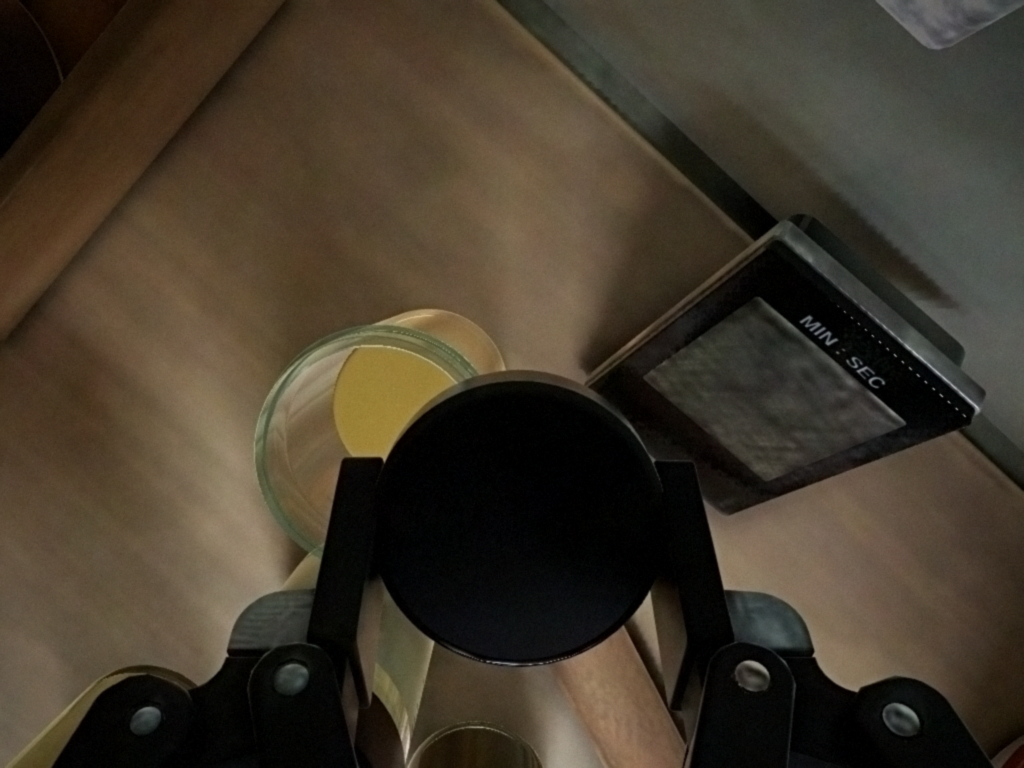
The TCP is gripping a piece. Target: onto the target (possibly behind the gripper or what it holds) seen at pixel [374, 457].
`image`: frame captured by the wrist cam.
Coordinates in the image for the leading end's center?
[518, 507]
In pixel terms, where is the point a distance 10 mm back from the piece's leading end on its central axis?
[518, 524]
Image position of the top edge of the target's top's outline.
[371, 333]
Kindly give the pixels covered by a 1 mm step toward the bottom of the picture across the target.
5.2
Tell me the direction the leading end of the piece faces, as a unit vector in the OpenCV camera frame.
[0.00, -0.15, 0.99]
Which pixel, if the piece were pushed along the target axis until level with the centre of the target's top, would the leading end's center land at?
[518, 501]
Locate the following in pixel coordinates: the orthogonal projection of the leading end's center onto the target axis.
[370, 462]
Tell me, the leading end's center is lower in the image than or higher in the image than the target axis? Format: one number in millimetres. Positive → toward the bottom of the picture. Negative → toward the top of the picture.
+8.3
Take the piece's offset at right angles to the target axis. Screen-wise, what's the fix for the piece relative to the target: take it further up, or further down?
Take it further up on the screen.
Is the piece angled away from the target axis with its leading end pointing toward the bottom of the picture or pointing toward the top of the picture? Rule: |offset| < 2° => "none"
none
